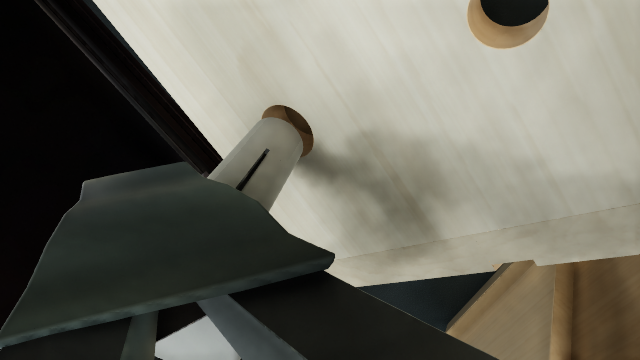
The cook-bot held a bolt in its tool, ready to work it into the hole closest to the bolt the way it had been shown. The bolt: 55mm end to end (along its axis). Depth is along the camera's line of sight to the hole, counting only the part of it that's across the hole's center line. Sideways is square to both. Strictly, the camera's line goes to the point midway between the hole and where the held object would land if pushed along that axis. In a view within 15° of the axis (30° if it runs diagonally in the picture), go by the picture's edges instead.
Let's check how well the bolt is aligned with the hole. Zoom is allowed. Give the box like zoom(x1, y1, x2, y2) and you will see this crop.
zoom(210, 70, 360, 220)
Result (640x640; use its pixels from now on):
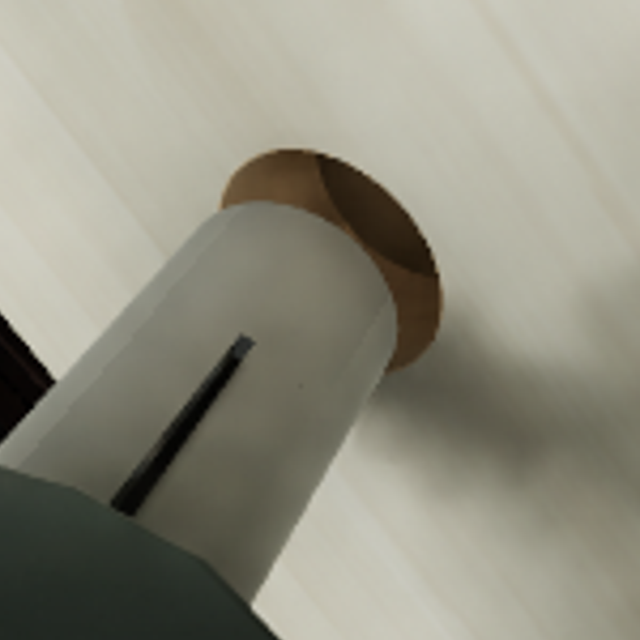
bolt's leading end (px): (291, 300)
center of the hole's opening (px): (327, 266)
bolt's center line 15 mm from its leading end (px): (185, 445)
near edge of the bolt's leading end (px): (354, 235)
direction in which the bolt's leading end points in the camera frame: [0.32, -0.61, 0.72]
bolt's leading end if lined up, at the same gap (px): (308, 285)
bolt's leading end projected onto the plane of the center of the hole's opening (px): (310, 281)
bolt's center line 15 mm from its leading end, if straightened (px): (152, 438)

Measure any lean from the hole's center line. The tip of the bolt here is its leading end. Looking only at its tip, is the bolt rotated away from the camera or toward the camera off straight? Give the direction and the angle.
Away from the camera, 6°

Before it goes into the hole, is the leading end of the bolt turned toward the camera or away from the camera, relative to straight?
away

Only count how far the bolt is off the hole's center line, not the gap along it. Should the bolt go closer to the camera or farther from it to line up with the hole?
Closer

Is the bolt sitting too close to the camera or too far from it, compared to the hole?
Too far

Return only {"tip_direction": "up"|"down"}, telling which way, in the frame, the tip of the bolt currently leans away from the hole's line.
{"tip_direction": "up"}
